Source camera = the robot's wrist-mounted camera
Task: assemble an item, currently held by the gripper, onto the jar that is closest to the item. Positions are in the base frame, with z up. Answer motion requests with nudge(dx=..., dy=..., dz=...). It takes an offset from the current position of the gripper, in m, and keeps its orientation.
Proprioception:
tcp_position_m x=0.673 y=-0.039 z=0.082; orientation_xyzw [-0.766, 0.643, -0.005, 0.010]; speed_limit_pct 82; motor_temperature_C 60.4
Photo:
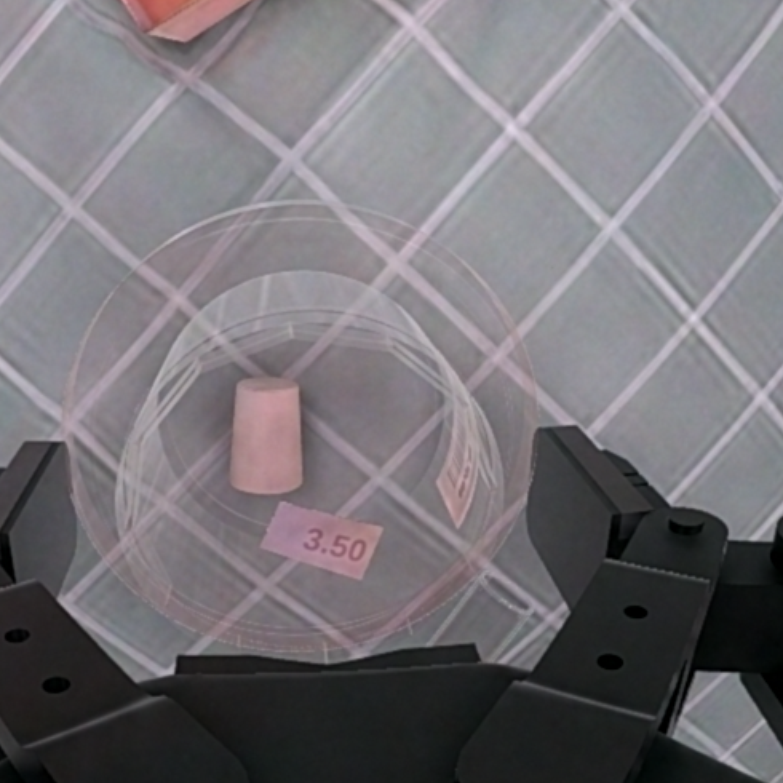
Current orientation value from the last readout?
[-0.766, 0.643, -0.005, 0.010]
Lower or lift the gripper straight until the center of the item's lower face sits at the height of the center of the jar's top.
nudge(dx=0.000, dy=0.000, dz=-0.010)
